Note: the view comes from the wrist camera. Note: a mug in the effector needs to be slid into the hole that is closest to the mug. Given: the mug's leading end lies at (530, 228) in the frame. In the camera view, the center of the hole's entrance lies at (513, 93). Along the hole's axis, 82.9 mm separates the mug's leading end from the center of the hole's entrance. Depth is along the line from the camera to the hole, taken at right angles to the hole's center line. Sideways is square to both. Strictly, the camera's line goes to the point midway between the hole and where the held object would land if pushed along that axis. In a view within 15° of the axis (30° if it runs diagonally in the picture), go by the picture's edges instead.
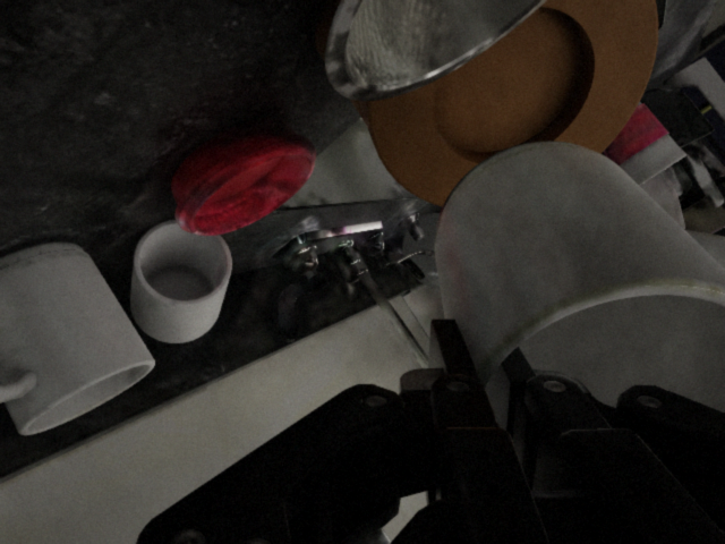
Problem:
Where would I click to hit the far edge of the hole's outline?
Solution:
(546, 145)
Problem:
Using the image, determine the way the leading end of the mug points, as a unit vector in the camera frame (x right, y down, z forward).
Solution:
[-0.01, -0.58, 0.81]
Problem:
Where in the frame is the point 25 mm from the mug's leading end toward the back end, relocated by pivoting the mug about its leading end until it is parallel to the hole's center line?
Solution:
(557, 272)
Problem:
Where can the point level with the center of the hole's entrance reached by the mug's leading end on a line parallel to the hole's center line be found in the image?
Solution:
(464, 120)
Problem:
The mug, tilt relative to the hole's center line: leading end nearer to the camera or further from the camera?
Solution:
Further
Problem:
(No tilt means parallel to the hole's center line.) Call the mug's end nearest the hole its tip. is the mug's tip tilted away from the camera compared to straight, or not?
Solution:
yes
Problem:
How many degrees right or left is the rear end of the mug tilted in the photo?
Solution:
2.3° left.
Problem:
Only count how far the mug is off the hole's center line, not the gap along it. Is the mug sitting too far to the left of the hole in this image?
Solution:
Yes
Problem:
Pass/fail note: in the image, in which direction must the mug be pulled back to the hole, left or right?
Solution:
Right
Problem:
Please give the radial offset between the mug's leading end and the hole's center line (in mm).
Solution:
25.7
